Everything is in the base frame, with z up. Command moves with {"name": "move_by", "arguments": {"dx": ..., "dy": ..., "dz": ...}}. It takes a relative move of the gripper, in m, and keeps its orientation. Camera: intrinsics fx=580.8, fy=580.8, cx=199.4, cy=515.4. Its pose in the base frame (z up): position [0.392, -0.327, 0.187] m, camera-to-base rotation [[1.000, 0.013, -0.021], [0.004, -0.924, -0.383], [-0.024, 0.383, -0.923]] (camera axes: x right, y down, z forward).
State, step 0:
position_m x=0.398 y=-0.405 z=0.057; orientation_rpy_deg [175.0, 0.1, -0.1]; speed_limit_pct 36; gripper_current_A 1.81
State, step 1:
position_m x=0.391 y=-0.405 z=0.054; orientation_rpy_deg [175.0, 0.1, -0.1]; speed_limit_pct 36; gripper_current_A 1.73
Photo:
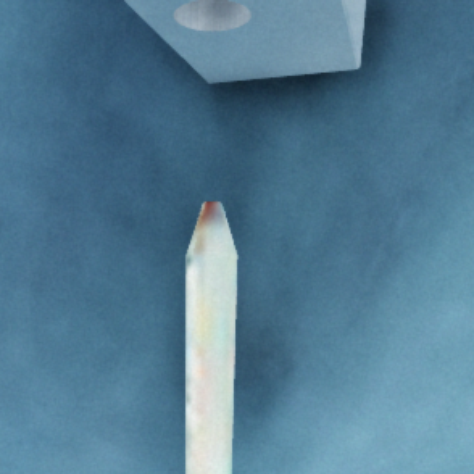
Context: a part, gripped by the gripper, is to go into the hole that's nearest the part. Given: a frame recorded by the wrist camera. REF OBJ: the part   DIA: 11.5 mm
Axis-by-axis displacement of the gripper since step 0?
x=-0.007 y=0.000 z=-0.003

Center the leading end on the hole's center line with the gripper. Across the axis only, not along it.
{"name": "move_by", "arguments": {"dx": 0.000, "dy": 0.000, "dz": 0.002}}
